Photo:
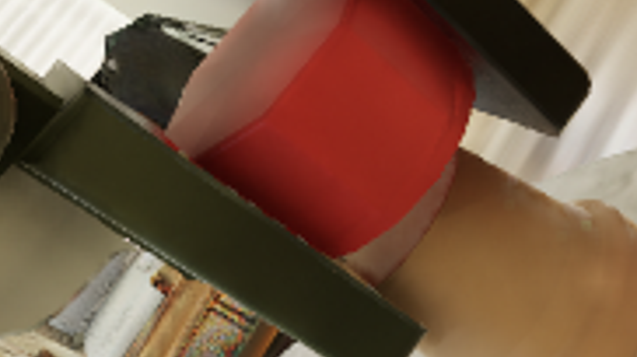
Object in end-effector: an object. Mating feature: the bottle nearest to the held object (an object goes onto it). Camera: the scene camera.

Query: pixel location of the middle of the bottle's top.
(398, 214)
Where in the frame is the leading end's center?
(378, 151)
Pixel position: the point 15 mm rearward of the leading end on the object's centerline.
(259, 51)
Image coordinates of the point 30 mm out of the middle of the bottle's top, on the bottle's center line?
(126, 29)
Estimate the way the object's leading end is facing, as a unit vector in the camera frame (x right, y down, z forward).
[0.61, 0.62, 0.49]
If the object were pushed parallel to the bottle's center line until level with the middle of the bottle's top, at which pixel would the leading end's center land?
(424, 184)
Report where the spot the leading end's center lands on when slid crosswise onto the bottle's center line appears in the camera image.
(351, 182)
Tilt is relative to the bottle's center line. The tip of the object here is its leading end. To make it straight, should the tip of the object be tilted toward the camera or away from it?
The tip should be tilted 10.8° toward the camera.
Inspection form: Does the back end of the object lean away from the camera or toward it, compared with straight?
The back end leans 10.8° toward the camera.
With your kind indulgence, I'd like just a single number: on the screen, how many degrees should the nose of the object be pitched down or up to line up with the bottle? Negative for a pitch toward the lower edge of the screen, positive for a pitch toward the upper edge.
+4.2°
